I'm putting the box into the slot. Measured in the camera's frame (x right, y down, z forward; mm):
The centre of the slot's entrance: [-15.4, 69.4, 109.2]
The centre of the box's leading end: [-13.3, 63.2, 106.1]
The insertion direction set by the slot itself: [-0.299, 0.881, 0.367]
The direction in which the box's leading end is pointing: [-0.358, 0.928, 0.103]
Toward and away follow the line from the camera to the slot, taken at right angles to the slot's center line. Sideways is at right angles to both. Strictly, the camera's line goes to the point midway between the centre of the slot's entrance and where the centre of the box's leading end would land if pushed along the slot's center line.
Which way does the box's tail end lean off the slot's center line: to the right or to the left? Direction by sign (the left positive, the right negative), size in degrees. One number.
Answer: -1
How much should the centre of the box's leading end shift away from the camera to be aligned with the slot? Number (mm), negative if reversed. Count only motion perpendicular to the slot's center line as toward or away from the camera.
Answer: 0.4
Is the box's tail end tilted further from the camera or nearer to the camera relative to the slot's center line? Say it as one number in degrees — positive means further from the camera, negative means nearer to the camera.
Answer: 16
